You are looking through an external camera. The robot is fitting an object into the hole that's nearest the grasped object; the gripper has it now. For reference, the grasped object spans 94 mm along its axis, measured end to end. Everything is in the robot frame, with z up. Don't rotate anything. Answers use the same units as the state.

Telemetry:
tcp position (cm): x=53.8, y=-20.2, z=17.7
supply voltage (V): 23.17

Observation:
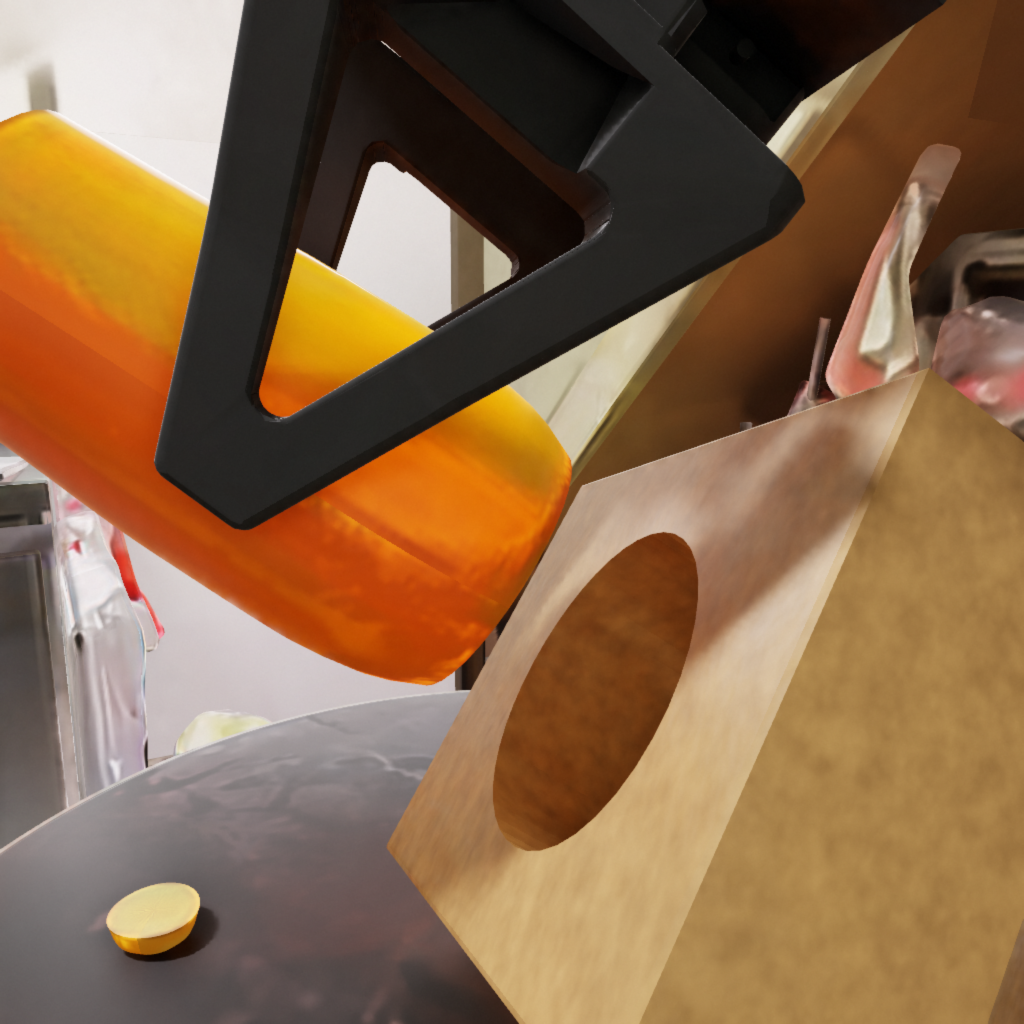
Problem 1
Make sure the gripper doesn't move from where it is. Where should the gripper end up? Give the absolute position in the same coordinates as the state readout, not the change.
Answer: x=53.8, y=-20.2, z=17.7
